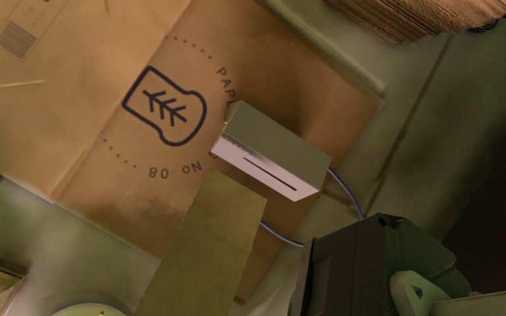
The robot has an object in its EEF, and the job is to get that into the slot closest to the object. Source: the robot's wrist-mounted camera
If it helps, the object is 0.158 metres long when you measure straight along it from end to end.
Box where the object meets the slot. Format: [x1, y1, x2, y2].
[110, 16, 410, 316]
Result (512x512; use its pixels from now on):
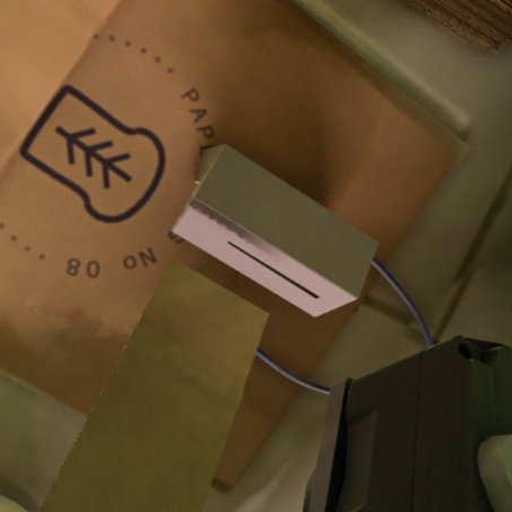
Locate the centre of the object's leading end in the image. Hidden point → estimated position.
[221, 286]
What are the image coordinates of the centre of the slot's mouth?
[273, 270]
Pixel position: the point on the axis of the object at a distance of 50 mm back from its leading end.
[175, 396]
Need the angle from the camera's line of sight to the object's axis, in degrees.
52.5°
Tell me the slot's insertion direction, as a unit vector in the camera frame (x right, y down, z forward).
[0.40, -0.79, 0.46]
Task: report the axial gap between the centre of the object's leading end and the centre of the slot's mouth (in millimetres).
22.5 mm
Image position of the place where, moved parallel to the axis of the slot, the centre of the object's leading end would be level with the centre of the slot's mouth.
[243, 241]
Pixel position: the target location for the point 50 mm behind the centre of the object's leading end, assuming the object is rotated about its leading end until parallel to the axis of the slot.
[161, 403]
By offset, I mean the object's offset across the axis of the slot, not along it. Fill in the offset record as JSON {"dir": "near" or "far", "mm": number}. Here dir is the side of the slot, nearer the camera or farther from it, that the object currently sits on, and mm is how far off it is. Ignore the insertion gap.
{"dir": "near", "mm": 12.7}
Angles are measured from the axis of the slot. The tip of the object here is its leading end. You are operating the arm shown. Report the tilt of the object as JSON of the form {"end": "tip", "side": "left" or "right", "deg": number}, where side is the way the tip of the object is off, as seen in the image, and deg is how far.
{"end": "tip", "side": "left", "deg": 4.0}
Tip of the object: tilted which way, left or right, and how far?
4.0° to the left
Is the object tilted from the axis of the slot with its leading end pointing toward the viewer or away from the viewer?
Away
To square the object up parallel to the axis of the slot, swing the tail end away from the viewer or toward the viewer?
Away
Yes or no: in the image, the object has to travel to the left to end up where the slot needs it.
No
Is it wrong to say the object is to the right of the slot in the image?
Yes
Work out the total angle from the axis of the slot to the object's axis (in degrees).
15.6°
